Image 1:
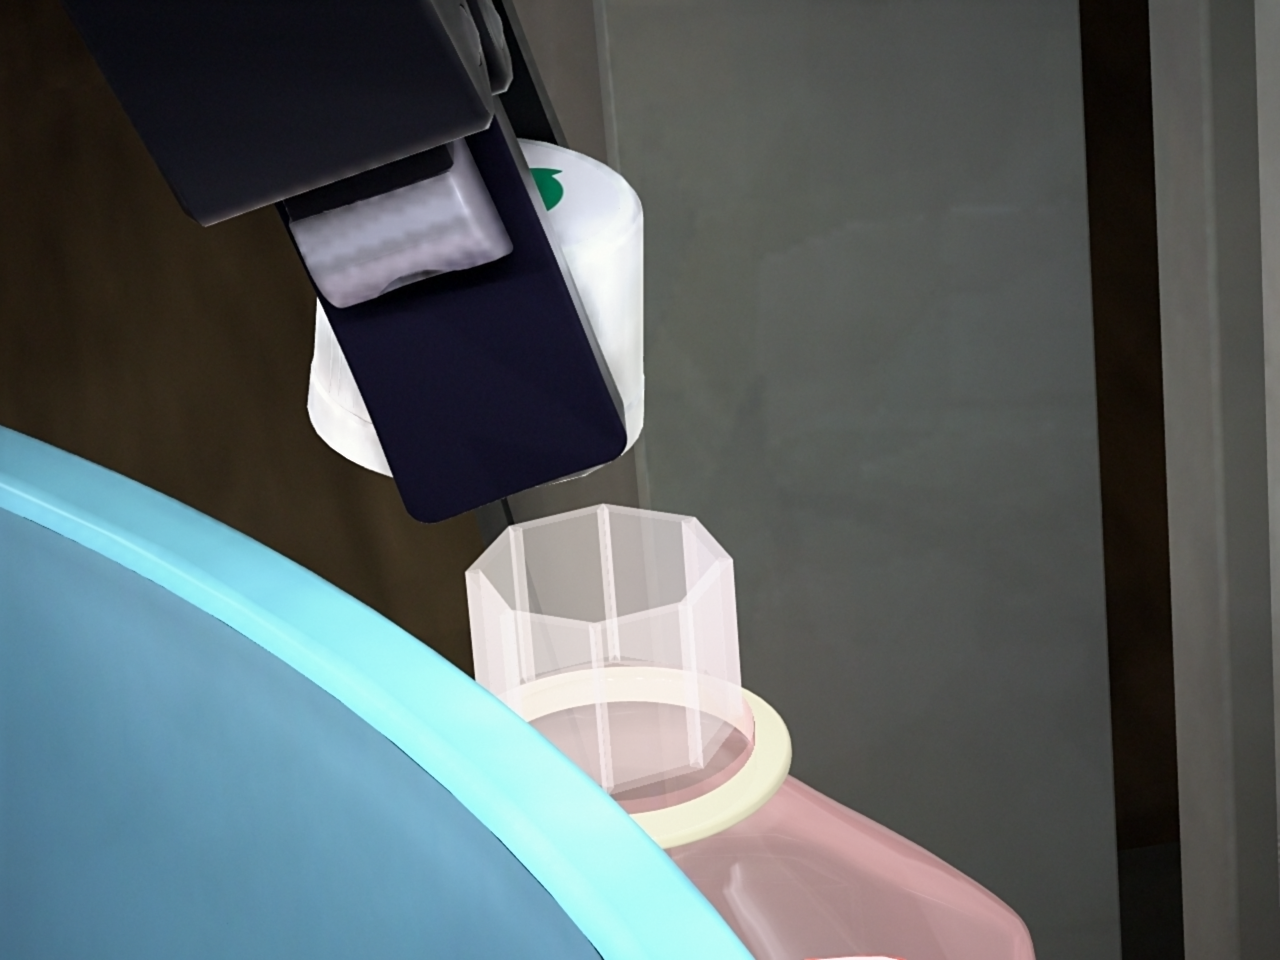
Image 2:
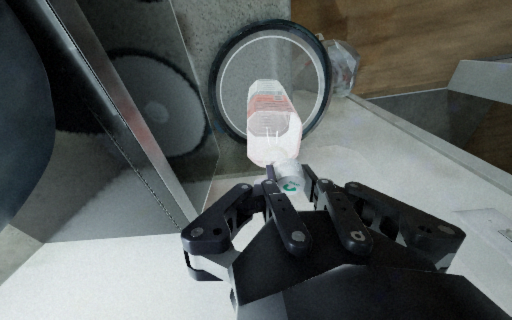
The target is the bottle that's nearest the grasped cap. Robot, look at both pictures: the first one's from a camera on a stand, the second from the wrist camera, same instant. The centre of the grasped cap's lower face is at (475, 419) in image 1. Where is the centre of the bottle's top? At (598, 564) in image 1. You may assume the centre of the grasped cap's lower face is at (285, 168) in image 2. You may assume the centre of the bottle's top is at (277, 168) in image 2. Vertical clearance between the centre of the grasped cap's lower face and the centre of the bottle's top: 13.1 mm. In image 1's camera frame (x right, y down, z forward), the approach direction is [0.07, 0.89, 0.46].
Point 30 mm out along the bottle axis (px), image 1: (574, 279)
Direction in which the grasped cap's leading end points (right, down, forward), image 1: [-0.04, 0.89, 0.45]
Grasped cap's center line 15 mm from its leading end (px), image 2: (287, 179)
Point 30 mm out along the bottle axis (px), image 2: (280, 187)
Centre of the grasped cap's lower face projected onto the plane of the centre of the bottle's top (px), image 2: (284, 161)
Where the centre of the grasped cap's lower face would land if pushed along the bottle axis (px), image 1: (487, 540)

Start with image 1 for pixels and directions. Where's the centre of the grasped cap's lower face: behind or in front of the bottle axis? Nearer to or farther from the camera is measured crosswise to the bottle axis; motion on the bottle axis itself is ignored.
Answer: Behind

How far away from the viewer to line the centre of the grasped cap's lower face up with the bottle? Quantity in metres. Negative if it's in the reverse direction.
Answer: -0.007

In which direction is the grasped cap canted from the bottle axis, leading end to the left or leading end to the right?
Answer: Left

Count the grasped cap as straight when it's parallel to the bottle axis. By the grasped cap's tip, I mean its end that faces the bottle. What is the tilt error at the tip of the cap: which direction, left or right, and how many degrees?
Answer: Left, 6°

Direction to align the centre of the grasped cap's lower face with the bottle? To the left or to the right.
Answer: Right

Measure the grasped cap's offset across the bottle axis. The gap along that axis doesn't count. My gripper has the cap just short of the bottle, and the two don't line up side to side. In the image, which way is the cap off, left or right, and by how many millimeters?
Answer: Left, 10 mm
